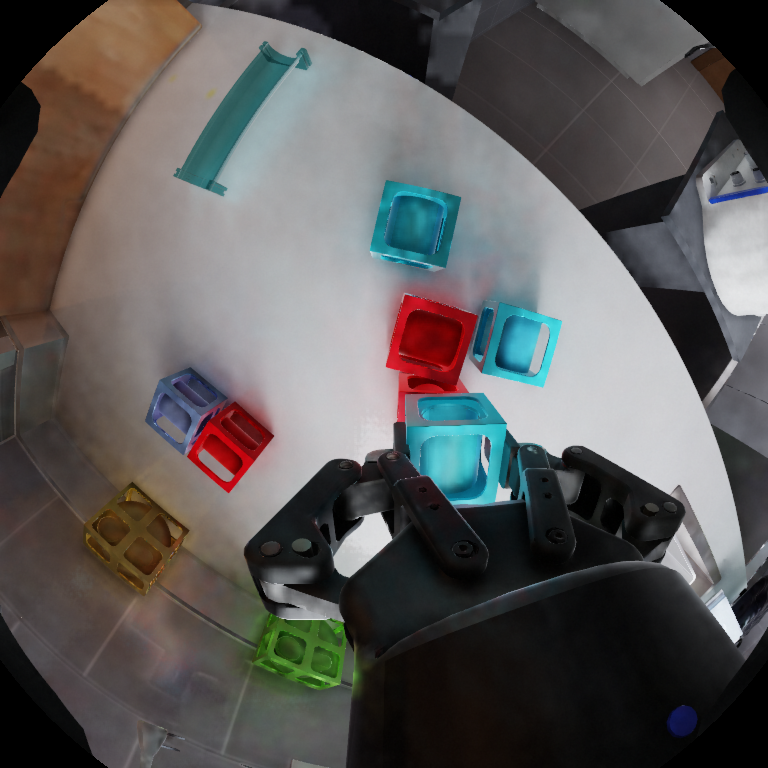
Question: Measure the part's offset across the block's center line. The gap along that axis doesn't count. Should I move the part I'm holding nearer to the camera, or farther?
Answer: I should move it farther.
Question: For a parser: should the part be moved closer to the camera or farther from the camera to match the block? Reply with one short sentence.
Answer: It should be moved farther from the camera.
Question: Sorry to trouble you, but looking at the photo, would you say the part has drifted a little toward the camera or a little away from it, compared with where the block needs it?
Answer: toward
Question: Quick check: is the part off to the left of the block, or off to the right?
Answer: It's off to the right.
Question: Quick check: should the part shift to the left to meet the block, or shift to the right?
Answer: It should shift to the left.
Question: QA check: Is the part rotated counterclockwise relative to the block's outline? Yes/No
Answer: Yes
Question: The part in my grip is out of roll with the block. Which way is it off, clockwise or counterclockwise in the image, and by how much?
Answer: Counterclockwise, by 2°.
